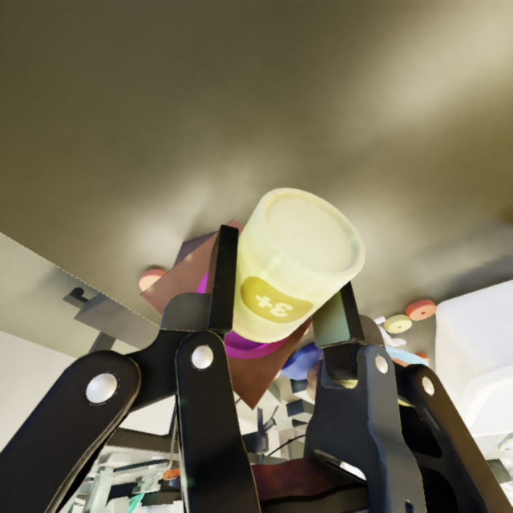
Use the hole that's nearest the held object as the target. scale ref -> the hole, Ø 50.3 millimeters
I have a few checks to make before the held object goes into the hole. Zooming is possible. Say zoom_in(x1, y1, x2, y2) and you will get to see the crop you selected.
zoom_in(160, 170, 390, 400)
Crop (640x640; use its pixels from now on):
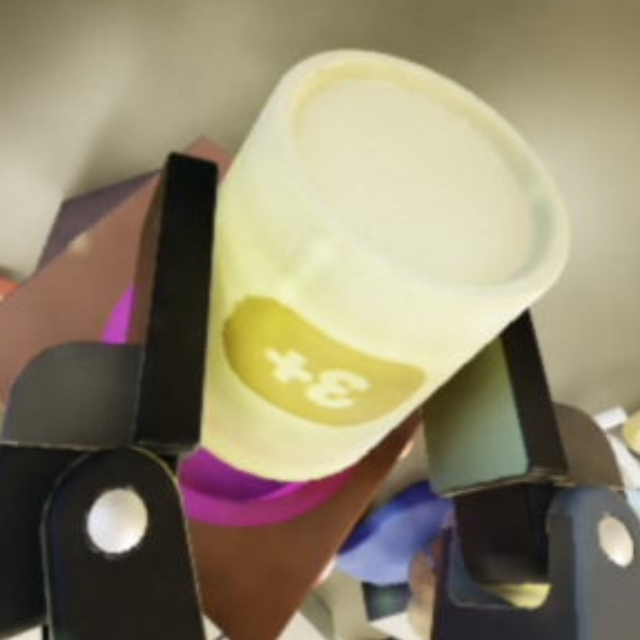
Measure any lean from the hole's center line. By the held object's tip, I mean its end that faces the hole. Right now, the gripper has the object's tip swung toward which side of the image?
Left
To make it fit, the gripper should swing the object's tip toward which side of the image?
Right
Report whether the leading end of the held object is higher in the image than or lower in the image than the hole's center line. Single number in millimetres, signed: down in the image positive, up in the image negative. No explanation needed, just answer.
0
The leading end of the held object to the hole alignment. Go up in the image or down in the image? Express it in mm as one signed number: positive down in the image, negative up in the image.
0
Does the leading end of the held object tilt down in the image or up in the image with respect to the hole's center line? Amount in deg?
down, 11.0°
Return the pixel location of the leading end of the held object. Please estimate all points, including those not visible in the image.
[279, 343]
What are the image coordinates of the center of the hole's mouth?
[244, 365]
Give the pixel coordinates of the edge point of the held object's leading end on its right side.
[394, 358]
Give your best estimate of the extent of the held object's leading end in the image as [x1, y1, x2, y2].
[149, 236, 395, 480]
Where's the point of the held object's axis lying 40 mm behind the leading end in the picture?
[389, 205]
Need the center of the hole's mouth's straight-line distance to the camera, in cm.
11.9 cm
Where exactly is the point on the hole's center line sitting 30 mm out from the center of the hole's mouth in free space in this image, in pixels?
[270, 322]
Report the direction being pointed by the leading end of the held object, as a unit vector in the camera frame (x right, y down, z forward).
[-0.33, 0.57, 0.75]
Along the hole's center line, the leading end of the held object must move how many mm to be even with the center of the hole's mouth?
17 mm
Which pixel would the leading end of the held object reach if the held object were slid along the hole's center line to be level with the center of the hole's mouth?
[263, 365]
